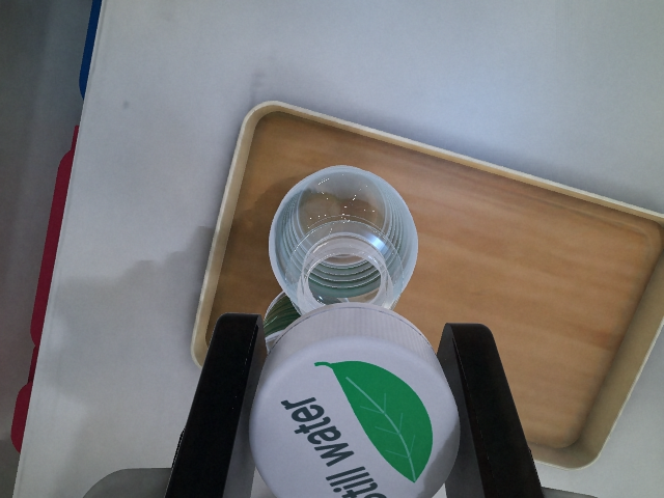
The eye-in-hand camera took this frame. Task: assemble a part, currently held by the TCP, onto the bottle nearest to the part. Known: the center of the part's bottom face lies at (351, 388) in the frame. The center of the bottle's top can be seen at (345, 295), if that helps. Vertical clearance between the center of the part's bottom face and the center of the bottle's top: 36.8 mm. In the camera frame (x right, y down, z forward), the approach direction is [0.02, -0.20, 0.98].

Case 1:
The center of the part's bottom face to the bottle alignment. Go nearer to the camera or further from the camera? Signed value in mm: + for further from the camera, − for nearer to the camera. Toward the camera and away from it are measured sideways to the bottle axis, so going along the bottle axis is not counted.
-5.9

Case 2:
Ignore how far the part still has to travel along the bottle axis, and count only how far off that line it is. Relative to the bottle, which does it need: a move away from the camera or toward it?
toward
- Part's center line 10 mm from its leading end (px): (353, 419)
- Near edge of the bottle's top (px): (342, 247)
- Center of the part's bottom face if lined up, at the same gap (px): (347, 357)

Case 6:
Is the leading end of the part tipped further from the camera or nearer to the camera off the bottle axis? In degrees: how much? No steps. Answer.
1° further
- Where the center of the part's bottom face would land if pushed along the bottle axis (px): (347, 316)
